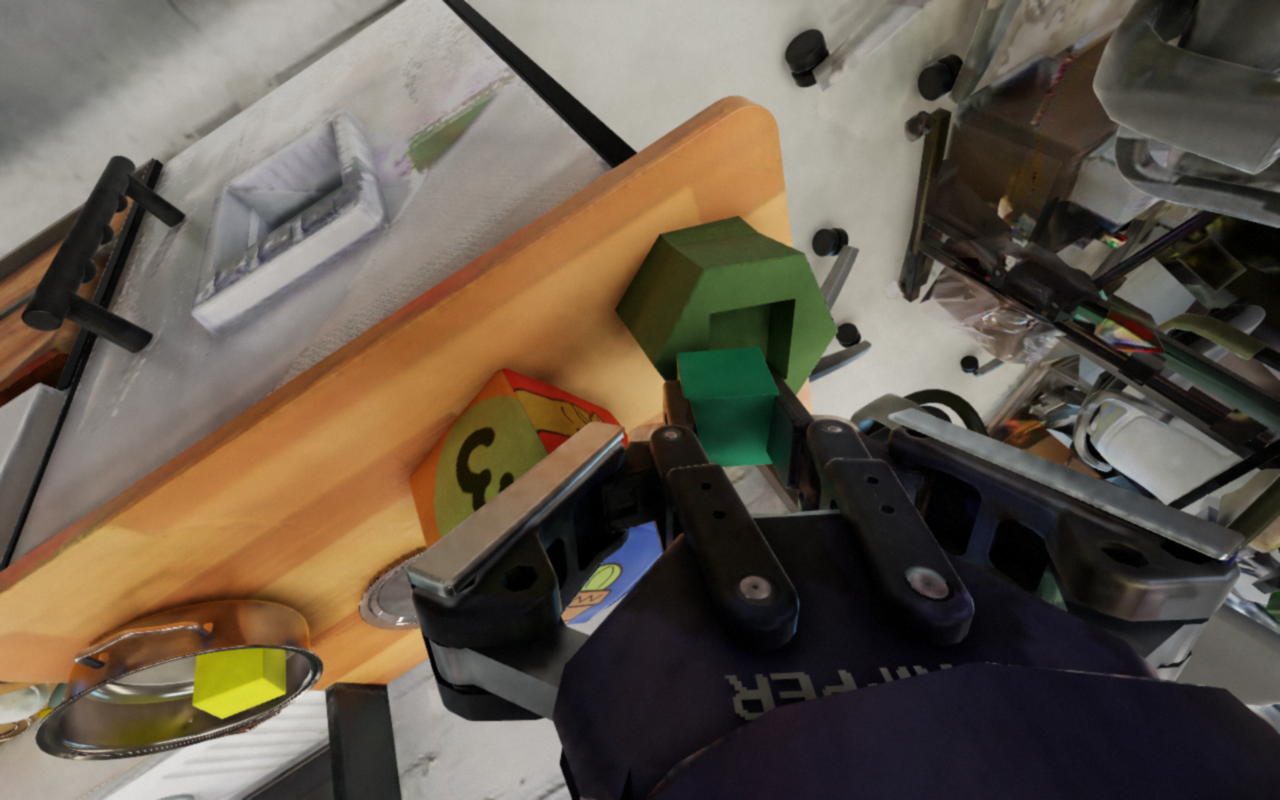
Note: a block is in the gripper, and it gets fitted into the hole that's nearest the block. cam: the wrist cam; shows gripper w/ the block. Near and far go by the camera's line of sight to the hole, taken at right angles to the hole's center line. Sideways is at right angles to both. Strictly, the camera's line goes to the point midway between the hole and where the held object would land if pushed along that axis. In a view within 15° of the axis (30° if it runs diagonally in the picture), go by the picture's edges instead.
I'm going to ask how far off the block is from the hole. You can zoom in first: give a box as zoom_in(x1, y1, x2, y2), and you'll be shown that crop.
zoom_in(550, 220, 890, 560)
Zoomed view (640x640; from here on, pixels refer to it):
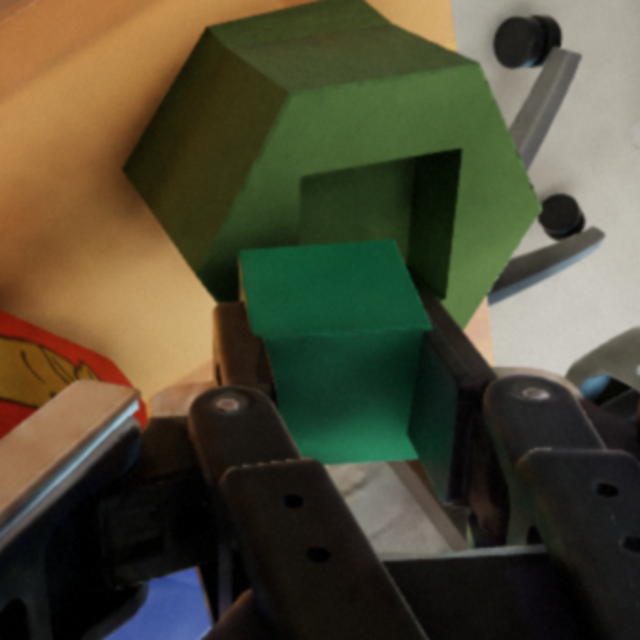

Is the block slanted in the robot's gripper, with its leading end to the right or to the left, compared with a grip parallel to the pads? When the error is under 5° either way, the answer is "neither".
neither

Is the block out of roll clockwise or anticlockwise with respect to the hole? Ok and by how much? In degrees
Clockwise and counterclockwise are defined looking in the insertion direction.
anticlockwise, 1°

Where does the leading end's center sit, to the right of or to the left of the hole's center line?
left

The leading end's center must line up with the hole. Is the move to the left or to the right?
right

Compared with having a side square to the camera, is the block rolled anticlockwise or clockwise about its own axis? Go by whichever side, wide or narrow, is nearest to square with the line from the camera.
clockwise

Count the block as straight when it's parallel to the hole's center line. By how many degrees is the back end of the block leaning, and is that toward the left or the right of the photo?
14°, toward the left.
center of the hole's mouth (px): [377, 242]
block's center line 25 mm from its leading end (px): [335, 387]
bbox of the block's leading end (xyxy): [238, 237, 394, 372]
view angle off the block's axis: 35°
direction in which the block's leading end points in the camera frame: [-0.02, -0.58, 0.82]
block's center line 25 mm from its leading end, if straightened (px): [373, 375]
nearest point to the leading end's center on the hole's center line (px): [399, 260]
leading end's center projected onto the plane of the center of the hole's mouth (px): [296, 287]
